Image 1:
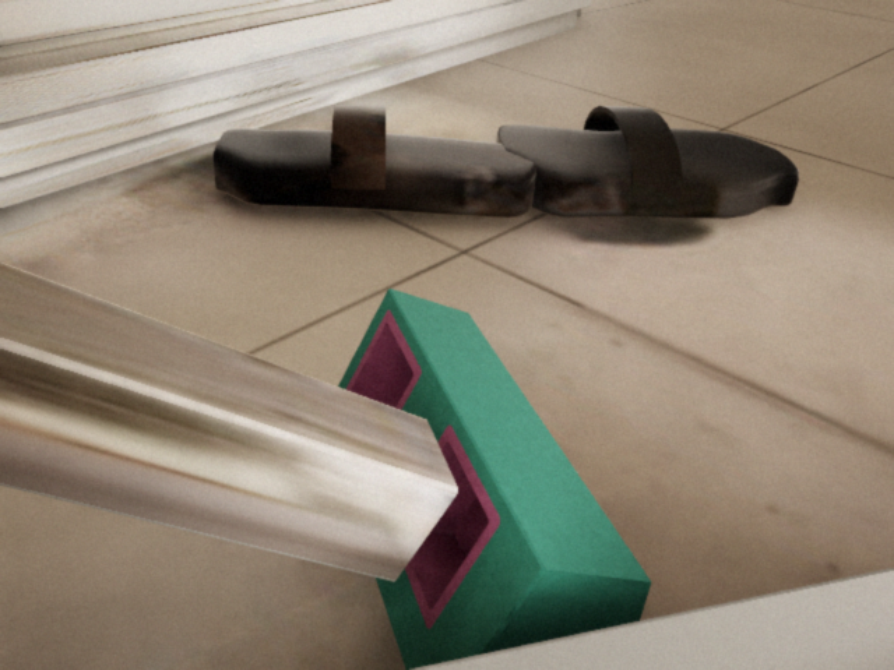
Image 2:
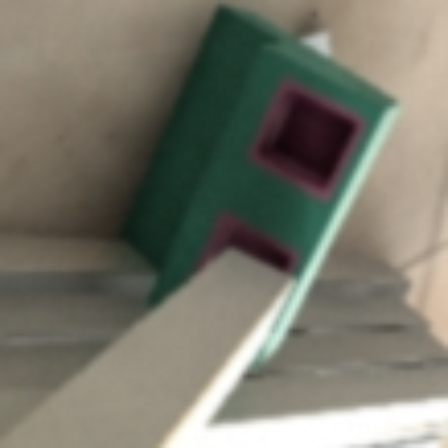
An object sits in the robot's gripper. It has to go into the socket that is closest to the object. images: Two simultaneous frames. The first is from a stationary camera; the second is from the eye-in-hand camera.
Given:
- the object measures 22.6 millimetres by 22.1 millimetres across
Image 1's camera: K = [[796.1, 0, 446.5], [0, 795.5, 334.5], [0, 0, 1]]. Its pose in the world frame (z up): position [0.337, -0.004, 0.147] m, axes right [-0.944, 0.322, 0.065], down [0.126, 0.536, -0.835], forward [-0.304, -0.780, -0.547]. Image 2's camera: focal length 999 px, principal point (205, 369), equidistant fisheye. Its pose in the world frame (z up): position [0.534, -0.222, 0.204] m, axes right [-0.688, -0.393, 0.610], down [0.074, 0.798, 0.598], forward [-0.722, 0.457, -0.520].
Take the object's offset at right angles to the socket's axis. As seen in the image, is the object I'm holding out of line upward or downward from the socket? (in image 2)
downward
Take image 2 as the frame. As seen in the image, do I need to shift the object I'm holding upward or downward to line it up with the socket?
upward
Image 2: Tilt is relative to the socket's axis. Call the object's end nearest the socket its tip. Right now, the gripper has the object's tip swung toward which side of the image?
Left
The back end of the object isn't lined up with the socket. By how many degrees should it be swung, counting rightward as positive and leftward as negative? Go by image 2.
-7°
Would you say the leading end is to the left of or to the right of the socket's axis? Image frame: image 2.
Right
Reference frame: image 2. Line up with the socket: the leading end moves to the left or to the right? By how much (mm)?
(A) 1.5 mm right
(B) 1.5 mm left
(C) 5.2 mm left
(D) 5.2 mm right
C
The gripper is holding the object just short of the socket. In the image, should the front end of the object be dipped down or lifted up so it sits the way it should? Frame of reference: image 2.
up
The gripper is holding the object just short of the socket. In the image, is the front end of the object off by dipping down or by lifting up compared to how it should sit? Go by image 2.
down
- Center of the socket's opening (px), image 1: (439, 523)
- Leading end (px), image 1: (410, 497)
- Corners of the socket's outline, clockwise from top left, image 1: (447, 439), (489, 521), (430, 611), (396, 524)
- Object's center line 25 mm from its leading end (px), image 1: (290, 460)
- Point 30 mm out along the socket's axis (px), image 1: (300, 502)
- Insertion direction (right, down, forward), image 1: [0.83, 0.24, 0.51]
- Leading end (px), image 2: (248, 293)
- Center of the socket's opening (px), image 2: (243, 270)
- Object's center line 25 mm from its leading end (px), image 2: (229, 314)
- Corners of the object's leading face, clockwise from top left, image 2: (229, 245), (295, 278), (266, 340), (201, 308)
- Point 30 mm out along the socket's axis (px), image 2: (209, 294)
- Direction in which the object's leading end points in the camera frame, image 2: [0.25, -0.31, 0.92]
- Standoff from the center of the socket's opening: 10.8 mm
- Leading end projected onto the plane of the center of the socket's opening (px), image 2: (259, 284)
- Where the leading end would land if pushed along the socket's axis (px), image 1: (457, 505)
